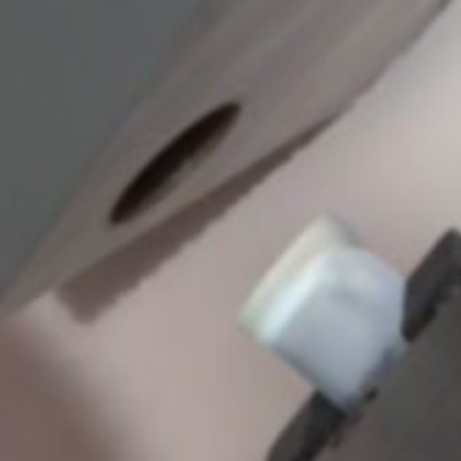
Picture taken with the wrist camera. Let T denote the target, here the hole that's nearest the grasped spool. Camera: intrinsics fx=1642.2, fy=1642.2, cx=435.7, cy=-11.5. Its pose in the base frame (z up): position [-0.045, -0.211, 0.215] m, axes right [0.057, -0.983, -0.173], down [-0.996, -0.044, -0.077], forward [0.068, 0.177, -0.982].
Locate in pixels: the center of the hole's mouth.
(175, 163)
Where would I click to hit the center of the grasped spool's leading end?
(284, 268)
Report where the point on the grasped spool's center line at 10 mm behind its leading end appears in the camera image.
(360, 333)
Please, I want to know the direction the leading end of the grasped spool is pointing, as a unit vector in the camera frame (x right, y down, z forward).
[-0.77, -0.61, 0.16]
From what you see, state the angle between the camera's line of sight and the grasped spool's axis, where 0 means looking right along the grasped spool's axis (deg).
82.7
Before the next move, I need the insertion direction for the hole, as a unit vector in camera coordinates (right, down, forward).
[-0.70, -0.69, 0.18]
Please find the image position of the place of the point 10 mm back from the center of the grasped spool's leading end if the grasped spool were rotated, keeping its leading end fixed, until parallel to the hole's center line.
(352, 341)
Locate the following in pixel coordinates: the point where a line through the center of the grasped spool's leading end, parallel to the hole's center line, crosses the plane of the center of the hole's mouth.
(183, 161)
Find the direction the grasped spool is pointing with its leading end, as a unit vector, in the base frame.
[0.58, 0.81, 0.02]
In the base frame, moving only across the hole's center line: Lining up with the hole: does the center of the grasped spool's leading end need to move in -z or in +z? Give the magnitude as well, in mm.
1.6 mm +z
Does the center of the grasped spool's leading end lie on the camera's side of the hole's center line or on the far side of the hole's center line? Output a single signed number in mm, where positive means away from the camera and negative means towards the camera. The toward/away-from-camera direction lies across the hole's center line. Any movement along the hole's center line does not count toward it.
1.5
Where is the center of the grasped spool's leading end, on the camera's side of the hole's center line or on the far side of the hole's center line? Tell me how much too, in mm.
1.5 mm to the far side
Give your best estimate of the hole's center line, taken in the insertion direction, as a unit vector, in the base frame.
[0.66, 0.75, 0.00]
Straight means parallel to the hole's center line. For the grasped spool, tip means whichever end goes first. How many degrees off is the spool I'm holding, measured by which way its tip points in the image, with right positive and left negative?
-6.2°
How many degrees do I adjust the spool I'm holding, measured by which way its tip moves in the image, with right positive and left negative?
6.2°
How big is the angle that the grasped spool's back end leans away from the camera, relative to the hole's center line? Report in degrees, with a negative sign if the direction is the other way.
-0.4
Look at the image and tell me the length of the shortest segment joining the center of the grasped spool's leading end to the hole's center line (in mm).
1.7
